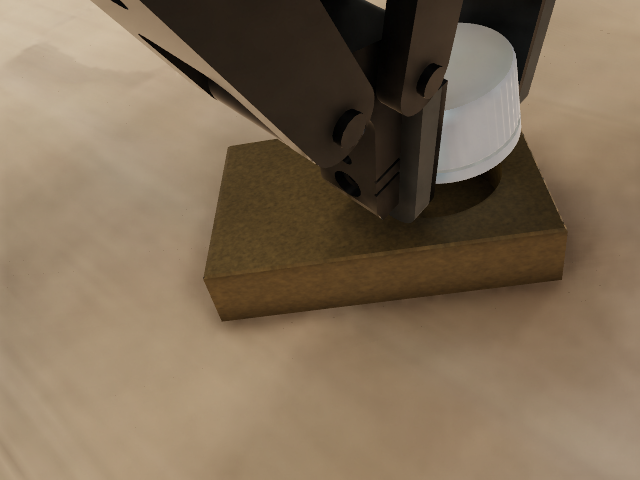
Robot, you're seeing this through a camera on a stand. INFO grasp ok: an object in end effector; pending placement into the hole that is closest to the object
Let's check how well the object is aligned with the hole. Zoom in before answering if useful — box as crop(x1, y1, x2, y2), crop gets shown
crop(270, 0, 560, 290)
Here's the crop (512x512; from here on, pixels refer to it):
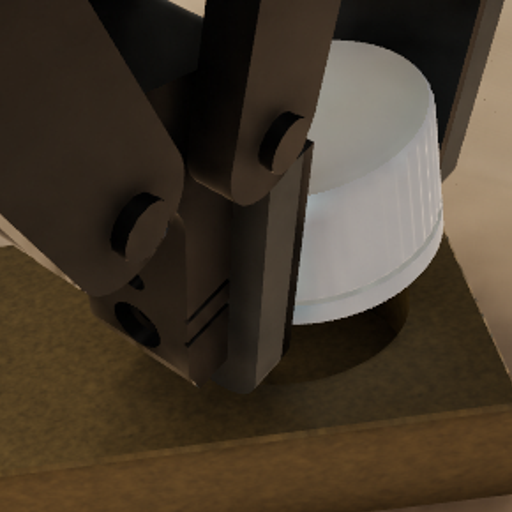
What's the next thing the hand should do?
Swing the object's upper end 5 deg right and 7 deg away from the camera, pivoting on its leading end. Shift the object 4.3 mm left and 3.0 mm away from the camera. Then slide it straight in.
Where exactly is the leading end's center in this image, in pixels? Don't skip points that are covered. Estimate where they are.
(312, 236)
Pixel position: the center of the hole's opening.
(281, 303)
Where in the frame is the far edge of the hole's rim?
(278, 234)
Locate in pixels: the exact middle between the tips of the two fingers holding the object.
(287, 214)
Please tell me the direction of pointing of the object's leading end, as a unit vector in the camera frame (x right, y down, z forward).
[0.27, 0.64, 0.72]
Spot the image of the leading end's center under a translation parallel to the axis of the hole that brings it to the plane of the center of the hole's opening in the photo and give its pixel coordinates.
(316, 314)
